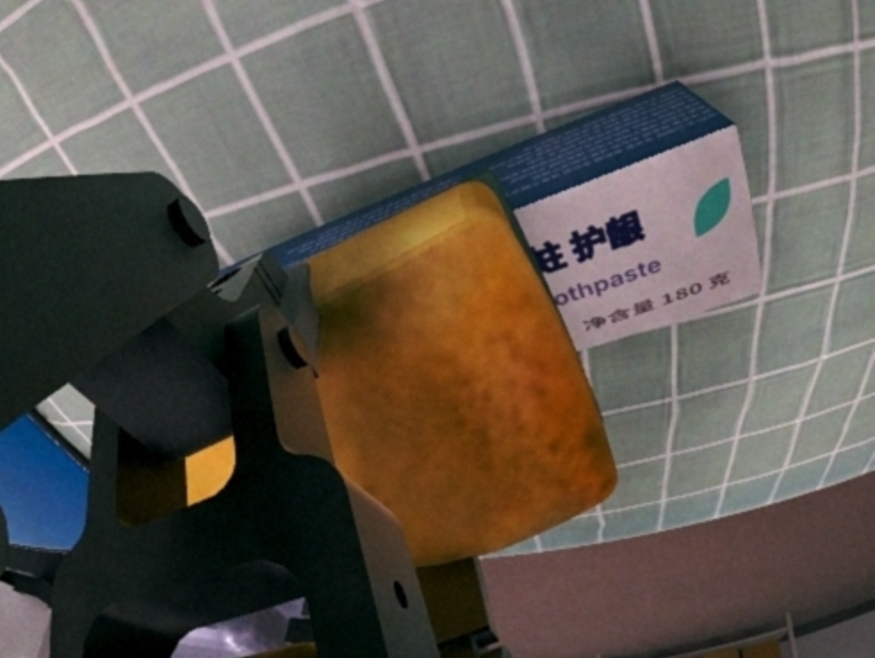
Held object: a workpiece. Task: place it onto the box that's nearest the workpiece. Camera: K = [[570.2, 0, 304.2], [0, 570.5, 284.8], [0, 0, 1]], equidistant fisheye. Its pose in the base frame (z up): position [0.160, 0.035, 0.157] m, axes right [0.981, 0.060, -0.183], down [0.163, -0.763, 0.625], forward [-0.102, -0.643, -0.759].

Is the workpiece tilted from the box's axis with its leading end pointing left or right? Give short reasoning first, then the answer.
Leading end at x=359, y=385
20 mm back along its center line: x=342, y=439
If it were straight, that would be at x=348, y=455
The difference has a component of 7.8 px left
At about 4.77 px/mm, that's 7.8 / 4.77 = 1.6 mm
Its tail end leans asin(1.6 / 20) = 5° that way, so its leading end points right
=> Right
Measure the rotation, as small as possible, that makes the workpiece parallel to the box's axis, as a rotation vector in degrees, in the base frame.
[14, 5, 0]
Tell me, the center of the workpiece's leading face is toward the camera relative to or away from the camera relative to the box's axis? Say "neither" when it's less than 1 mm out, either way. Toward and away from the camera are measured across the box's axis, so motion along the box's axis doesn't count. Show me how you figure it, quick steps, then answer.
Leading end at x=359, y=385, box at x=371, y=347
Gap along the axis ≈ 27.2 mm
Pushed straight on, it lands at x=371, y=309
Its miss has a component of 37.3 px toward the camera
Scale that way ≈ 2.61 px/mm
Offset = 37.3 / 2.61 = 14.3 mm
=> Toward
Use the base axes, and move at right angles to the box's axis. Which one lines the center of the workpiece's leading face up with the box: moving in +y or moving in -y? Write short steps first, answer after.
Move right ≈ 1.6 mm, along [1.00, 0.04, 0.00]
Move away from the camera ≈ 14.3 mm, along [0.04, -1.00, 0.00]
y: 1.6 × 0.04 + 14.3 × -1.0 = -14.2 mm
=> -y
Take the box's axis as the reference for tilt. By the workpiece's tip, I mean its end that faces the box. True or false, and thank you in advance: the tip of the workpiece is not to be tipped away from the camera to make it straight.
True
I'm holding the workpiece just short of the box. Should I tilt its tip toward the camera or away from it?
Toward the camera.
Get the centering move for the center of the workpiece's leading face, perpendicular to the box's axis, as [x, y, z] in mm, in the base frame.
[2.1, -14.2, 0.0]
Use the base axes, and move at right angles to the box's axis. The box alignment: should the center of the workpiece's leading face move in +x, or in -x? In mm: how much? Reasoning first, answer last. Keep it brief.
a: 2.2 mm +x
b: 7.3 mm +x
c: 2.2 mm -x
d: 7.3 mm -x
Move right ≈ 1.6 mm, along [1.00, 0.04, 0.00]
Move away from the camera ≈ 14.3 mm, along [0.04, -1.00, 0.00]
x: 1.6 × 1.0 + 14.3 × 0.04 = 2.2 mm
=> a
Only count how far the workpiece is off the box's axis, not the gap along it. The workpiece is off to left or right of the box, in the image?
Left
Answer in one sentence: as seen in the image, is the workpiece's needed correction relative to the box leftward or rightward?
Its needed correction is rightward.
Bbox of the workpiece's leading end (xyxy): [136, 163, 603, 521]
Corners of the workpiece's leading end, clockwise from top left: x=136, y=348, x=488, y=163, x=603, y=415, x=272, y=521
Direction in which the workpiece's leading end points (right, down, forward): [0.25, -0.41, 0.88]
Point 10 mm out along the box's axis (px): x=367, y=373
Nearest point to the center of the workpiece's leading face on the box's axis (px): x=360, y=422
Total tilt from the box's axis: 15°
